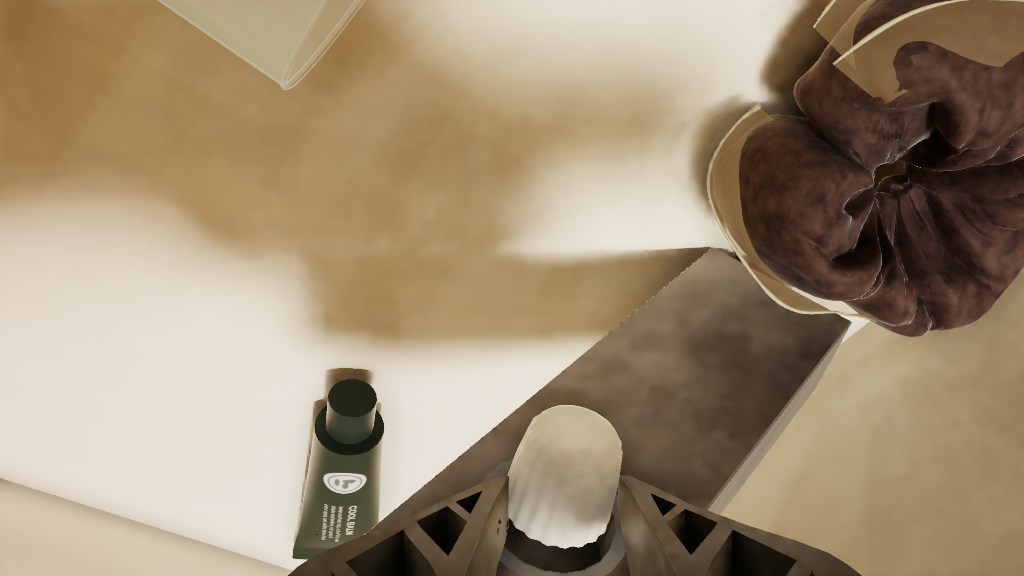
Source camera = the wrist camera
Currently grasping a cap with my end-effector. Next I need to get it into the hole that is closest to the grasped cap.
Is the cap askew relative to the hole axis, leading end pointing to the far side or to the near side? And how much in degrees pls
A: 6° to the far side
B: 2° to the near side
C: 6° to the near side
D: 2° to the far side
C

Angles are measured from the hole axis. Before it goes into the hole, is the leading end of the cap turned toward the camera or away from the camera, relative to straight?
toward

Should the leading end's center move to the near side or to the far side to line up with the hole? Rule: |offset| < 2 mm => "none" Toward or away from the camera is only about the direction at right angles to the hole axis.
none

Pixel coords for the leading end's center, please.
(555, 504)

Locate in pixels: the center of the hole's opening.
(552, 515)

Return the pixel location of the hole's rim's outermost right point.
(614, 538)

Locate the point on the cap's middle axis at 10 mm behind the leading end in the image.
(571, 451)

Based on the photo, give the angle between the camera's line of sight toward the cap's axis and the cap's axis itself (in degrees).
46

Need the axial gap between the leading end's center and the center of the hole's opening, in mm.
3

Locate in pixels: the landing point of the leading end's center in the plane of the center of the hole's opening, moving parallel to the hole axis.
(551, 518)

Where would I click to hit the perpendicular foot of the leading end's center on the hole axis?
(557, 502)

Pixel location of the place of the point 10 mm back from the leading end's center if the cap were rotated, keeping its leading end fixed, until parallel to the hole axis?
(571, 457)
